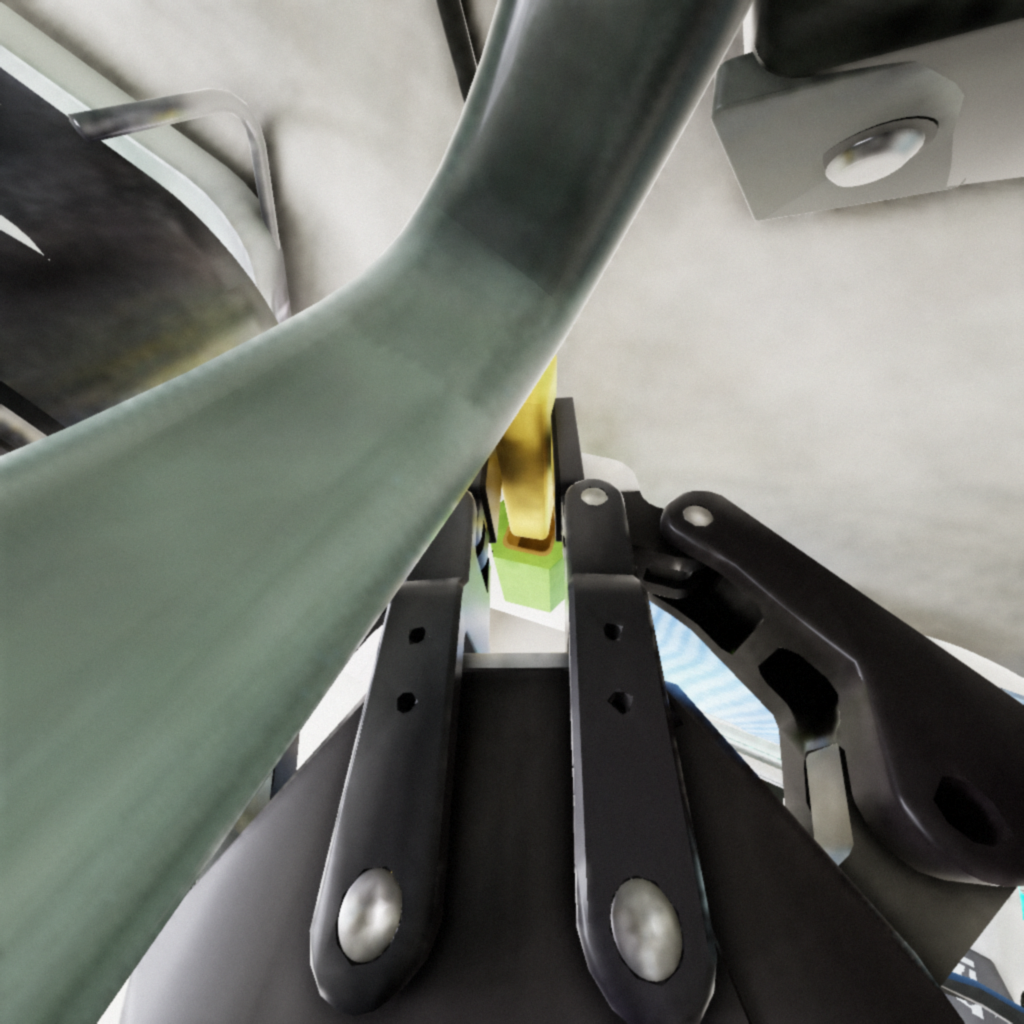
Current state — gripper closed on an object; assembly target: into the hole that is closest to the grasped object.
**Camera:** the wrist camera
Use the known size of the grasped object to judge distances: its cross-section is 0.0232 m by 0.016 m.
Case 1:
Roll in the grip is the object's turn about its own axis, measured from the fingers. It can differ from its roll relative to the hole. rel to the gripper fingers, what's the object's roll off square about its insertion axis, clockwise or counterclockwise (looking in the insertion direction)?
clockwise

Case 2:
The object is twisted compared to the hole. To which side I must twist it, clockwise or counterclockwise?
Clockwise

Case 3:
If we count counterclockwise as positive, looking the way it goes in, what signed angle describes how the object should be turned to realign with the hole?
-5°

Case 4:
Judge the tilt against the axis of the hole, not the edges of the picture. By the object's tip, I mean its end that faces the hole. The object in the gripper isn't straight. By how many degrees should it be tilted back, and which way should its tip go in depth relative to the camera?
7°, tip toward the camera

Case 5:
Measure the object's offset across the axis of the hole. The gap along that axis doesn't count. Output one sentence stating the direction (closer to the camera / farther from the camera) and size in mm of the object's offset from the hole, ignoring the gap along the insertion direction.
The object is 3.1 mm farther from the camera.

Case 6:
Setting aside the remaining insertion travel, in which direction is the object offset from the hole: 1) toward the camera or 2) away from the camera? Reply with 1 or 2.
2
